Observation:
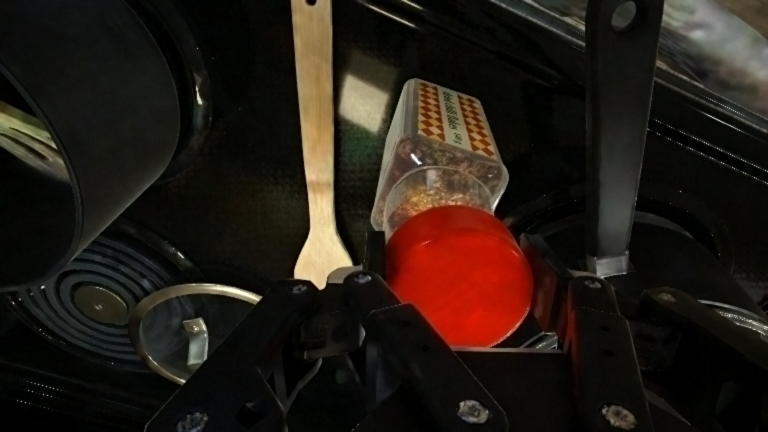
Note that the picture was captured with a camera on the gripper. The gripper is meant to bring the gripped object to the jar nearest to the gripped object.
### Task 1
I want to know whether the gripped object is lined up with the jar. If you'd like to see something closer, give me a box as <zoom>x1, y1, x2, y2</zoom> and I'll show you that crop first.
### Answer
<zoom>370, 140, 590, 360</zoom>
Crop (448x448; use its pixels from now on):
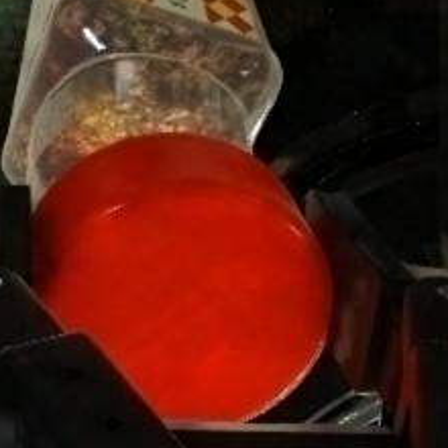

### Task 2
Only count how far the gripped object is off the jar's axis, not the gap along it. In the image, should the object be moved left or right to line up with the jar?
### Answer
Left

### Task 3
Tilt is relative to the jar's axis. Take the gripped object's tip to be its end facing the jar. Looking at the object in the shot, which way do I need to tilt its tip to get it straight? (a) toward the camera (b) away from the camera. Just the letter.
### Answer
a

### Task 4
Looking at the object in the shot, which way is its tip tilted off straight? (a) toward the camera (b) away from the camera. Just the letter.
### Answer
b

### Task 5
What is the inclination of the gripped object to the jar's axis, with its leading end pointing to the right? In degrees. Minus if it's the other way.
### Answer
-6

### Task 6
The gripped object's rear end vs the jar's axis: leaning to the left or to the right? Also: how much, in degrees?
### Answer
6° right

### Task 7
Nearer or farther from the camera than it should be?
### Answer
farther

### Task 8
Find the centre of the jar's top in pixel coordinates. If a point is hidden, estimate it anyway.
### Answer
(141, 208)

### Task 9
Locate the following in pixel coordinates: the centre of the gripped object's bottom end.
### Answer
(161, 261)

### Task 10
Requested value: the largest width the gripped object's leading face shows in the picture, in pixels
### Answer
284

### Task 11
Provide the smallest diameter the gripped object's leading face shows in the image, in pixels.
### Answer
241

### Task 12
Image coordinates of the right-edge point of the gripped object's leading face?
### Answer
(302, 243)

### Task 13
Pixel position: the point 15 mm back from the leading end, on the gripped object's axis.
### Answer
(174, 302)

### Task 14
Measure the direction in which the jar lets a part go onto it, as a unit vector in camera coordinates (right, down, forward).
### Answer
[0.06, -0.55, 0.83]

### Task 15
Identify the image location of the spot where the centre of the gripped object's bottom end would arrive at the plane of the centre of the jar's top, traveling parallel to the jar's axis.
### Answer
(157, 219)

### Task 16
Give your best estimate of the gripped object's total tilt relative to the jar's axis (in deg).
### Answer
11
